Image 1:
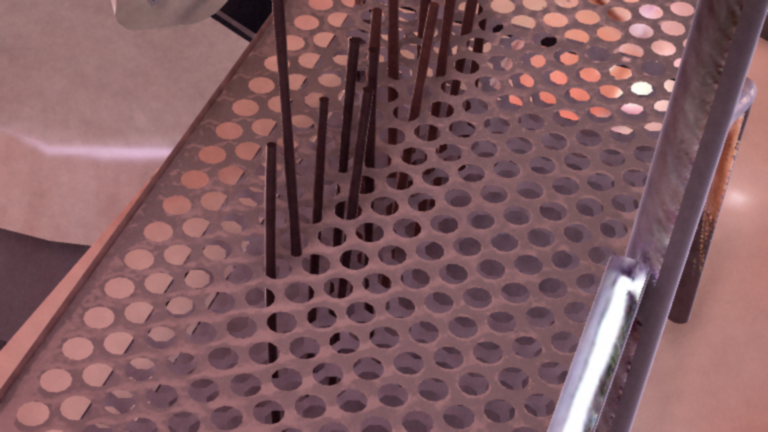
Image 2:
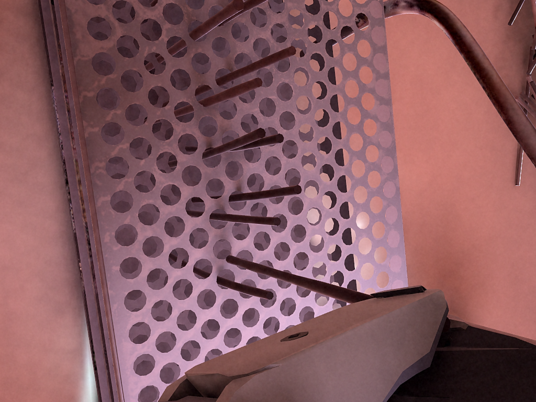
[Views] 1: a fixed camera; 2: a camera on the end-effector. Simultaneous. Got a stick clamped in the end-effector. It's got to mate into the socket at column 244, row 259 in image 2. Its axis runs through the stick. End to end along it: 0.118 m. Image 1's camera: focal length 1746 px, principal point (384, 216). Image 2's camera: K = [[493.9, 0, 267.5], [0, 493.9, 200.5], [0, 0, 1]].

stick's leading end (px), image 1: (296, 253)
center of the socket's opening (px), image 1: (315, 264)

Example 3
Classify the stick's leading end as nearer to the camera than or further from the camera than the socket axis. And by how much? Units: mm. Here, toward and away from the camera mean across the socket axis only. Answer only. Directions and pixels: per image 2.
nearer, 6 mm

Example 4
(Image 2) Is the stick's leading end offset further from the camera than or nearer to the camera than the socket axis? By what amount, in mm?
nearer, 6 mm
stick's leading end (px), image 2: (229, 259)
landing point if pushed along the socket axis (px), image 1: (296, 254)
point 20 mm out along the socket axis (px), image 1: (318, 210)
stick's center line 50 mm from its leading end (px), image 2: (282, 275)
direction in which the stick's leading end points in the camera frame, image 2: [-0.39, 0.01, 0.92]
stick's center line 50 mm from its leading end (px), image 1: (285, 102)

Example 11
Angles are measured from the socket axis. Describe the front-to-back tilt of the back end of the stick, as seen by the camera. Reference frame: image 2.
Leaning toward the camera
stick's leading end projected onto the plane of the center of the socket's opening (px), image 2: (229, 259)

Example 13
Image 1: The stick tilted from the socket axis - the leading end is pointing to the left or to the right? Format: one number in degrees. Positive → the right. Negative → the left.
5.0

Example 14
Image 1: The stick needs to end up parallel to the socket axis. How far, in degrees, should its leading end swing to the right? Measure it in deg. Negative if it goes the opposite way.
-5.0
